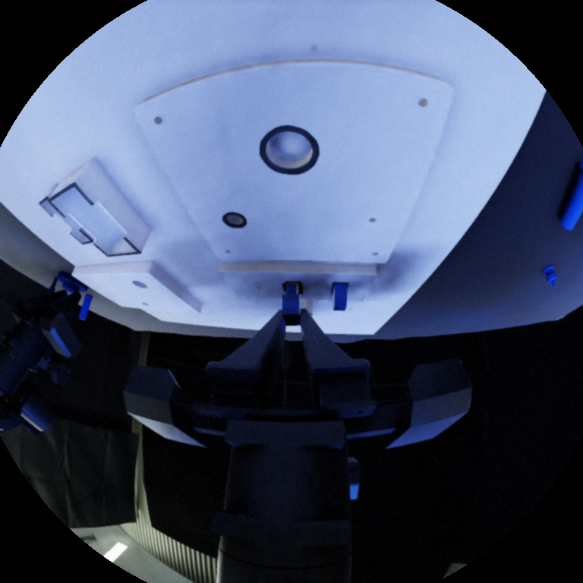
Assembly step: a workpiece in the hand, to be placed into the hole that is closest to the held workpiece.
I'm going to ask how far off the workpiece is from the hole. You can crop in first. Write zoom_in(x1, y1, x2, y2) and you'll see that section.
zoom_in(240, 250, 340, 350)
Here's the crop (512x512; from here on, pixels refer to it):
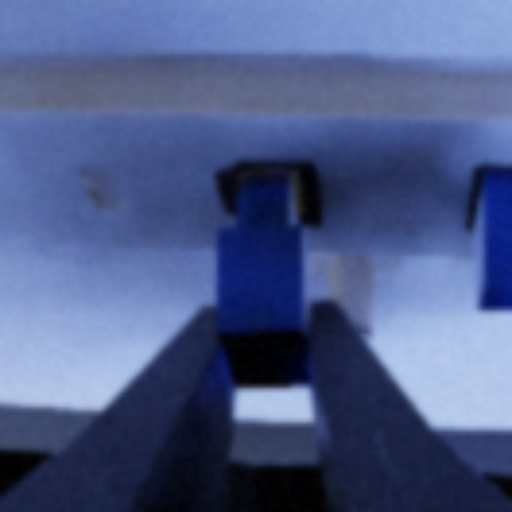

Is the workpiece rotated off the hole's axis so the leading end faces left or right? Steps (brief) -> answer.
Leading end at (268, 201)
20 mm back along its center line: (268, 319)
If it were straight, that would be at (258, 324)
The difference has a component of 9.4 px right
At about 6.86 px/mm, that's 9.4 / 6.86 = 1.4 mm
Its back end leans asin(1.4 / 20) = 4° that way, so its leading end points left
So: Left

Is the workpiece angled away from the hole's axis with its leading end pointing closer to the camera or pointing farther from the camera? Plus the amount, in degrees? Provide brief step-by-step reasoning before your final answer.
Leading end at (268, 201)
20 mm back along its center line: (268, 319)
If it were straight, that would be at (258, 324)
The difference has a component of 5.0 px closer to the camera
At about 2.17 px/mm, that's 5.0 / 2.17 = 2.3 mm
Its back end leans asin(2.3 / 20) = 7° that way, so its leading end points farther from the camera
So: 7° farther
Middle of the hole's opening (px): (272, 194)
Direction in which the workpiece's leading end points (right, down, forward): [0.00, -0.86, 0.51]
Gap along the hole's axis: 2.0 mm
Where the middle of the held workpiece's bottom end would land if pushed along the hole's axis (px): (269, 189)
